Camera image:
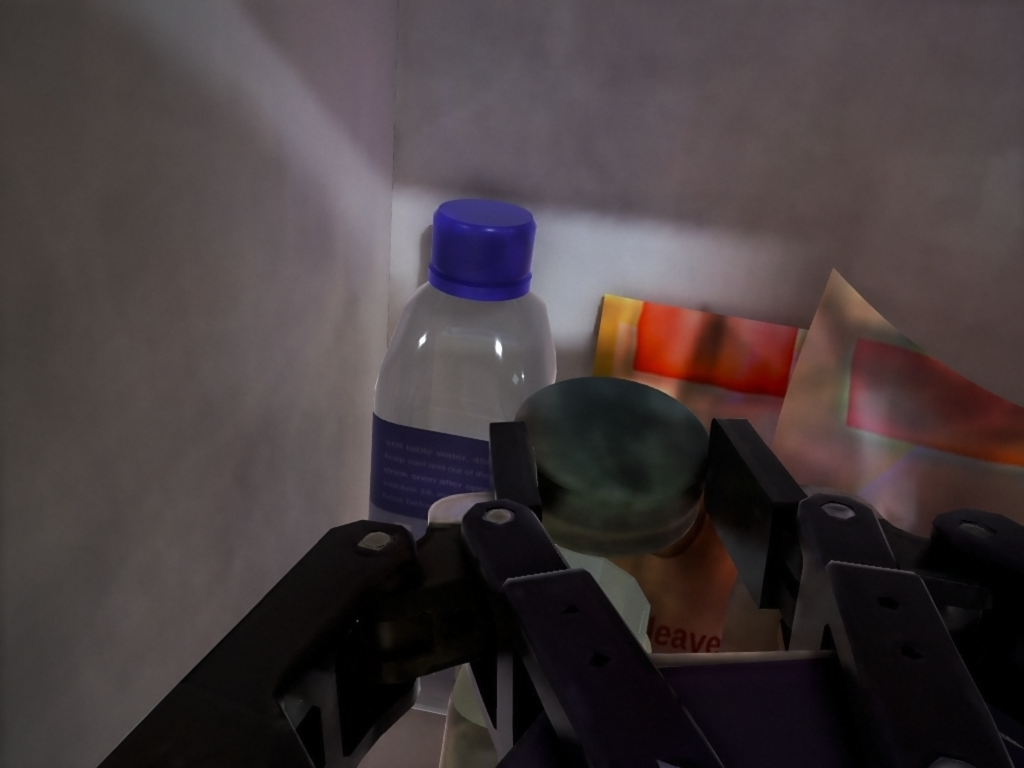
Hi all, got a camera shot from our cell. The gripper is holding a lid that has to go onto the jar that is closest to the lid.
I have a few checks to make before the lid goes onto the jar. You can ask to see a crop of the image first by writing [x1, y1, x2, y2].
[410, 360, 770, 720]
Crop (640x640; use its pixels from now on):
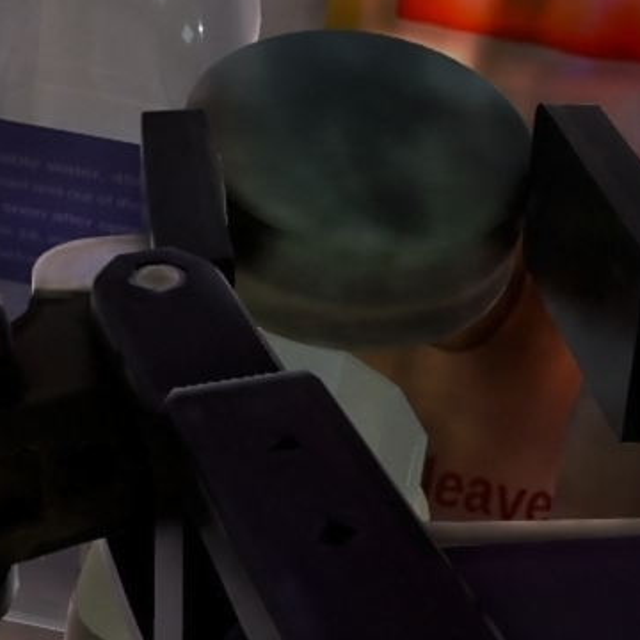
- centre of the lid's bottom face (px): (340, 223)
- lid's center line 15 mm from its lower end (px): (357, 131)
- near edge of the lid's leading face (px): (319, 348)
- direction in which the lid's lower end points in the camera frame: [-0.07, 0.83, 0.56]
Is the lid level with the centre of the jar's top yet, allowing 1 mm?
no
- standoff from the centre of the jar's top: 31.9 mm
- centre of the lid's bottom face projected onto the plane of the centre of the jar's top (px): (305, 412)
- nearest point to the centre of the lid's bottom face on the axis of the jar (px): (319, 234)
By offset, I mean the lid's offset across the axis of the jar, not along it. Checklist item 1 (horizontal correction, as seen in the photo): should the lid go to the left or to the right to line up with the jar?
Left
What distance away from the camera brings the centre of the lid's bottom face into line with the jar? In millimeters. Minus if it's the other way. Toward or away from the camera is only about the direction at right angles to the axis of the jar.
-3.4
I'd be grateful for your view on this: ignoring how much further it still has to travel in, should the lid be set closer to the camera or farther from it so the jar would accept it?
closer
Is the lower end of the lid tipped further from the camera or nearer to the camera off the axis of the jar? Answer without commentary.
further
